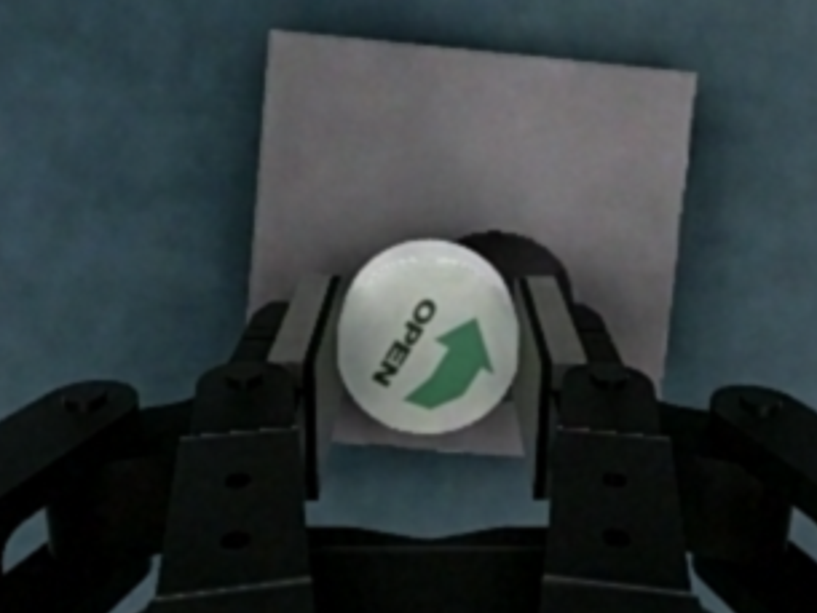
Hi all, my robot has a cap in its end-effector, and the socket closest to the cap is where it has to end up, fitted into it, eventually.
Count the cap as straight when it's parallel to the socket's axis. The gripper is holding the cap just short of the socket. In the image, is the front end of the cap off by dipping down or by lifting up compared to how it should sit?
up
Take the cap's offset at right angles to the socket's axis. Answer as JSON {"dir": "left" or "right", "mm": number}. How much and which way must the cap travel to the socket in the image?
{"dir": "right", "mm": 12.5}
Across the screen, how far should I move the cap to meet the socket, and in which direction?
12.5 mm to the right
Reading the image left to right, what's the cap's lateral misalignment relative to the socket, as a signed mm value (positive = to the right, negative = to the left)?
-12.5 mm
